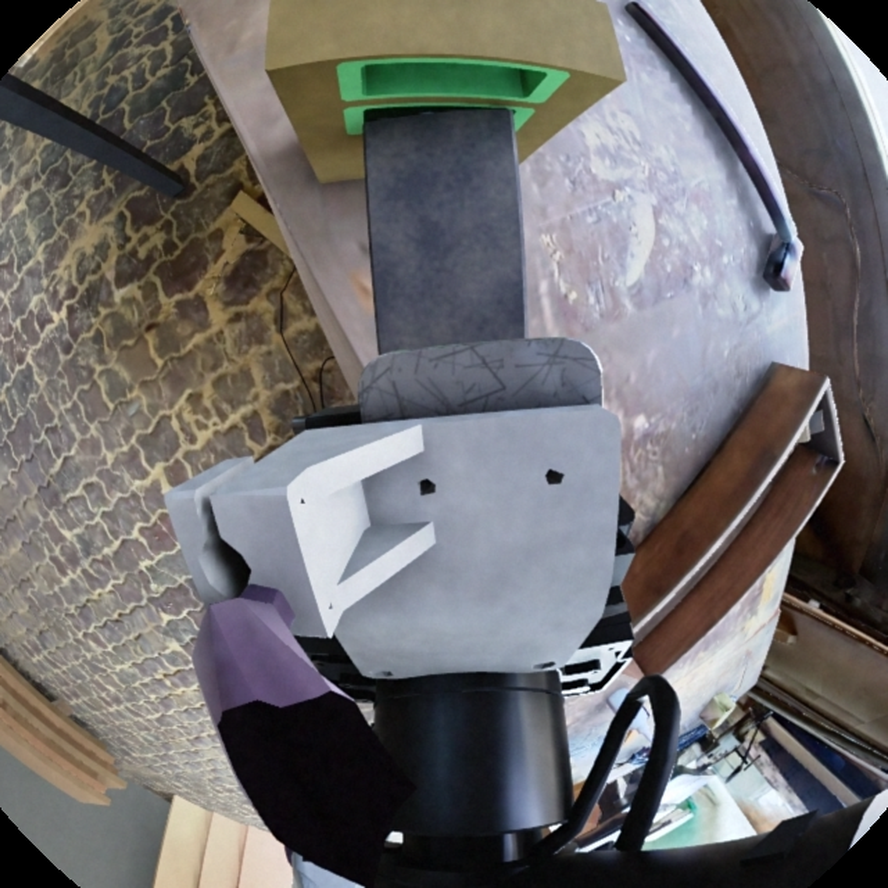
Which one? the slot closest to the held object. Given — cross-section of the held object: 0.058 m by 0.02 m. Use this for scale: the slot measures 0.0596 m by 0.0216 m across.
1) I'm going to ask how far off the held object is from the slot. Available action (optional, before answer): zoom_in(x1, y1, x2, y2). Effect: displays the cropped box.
zoom_in(240, 10, 640, 410)
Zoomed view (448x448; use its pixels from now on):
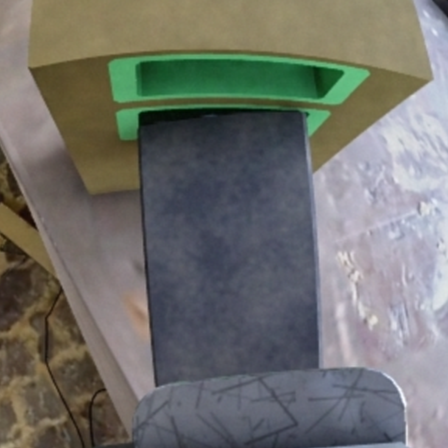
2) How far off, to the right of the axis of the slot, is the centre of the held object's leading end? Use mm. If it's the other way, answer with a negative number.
-0.1
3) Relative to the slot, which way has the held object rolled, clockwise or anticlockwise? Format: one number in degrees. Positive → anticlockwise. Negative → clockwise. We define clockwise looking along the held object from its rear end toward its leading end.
14
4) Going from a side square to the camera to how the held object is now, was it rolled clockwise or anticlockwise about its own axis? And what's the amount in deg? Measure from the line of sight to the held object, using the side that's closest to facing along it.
anticlockwise, 4 deg
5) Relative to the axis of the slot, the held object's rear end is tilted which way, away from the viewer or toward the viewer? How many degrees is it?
0 deg
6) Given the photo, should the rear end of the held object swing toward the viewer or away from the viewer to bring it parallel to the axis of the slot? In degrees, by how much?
0 deg
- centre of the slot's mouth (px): (222, 120)
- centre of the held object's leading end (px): (222, 123)
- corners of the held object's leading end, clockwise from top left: (135, 123), (306, 108), (301, 130), (149, 143)
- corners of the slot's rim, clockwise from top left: (137, 111), (311, 112), (293, 134), (139, 136)
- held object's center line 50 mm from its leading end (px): (231, 248)
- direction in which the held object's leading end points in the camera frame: [-0.06, -0.93, -0.36]
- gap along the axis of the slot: 1.2 mm
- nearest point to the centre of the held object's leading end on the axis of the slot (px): (222, 123)
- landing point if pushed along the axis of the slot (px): (222, 120)
